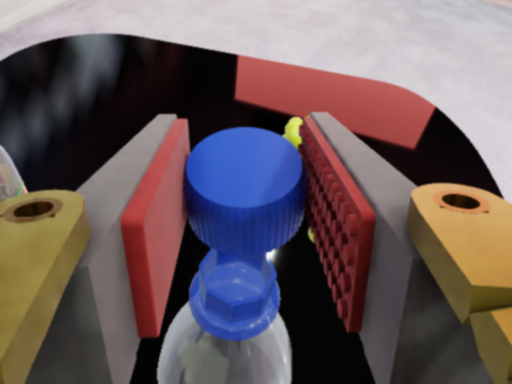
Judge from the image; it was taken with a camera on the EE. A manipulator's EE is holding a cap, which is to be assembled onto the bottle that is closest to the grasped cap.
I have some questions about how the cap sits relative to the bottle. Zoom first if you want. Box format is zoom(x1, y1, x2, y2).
zoom(160, 120, 360, 320)
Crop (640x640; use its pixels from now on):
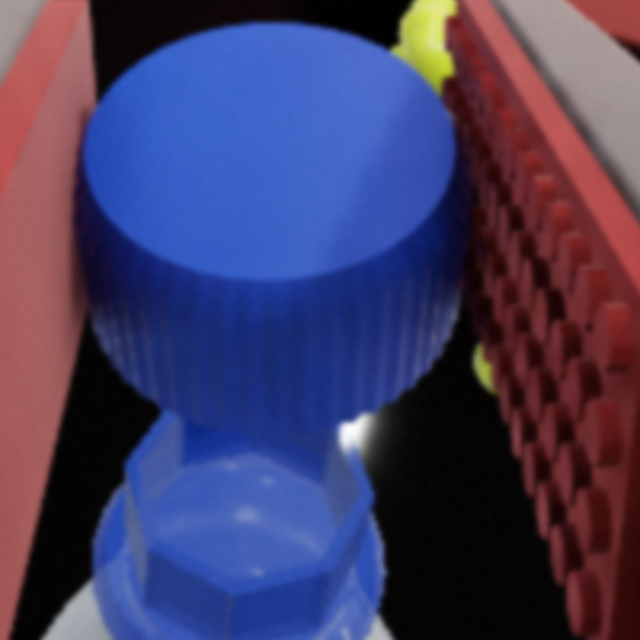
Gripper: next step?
Swing the cap's upper end 6 deg to the right, pivoting on its lower end. Then push it straight on.
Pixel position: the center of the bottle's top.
(250, 479)
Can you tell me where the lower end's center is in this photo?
(274, 280)
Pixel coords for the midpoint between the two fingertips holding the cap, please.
(269, 123)
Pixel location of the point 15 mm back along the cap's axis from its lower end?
(270, 149)
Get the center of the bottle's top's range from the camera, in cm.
13.3 cm
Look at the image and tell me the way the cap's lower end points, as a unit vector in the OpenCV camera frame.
[0.00, 0.68, 0.74]
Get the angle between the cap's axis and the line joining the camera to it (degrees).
40 deg
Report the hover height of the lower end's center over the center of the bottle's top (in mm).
31.2 mm
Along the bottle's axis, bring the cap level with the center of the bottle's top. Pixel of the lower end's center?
(249, 481)
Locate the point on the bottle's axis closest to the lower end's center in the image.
(275, 279)
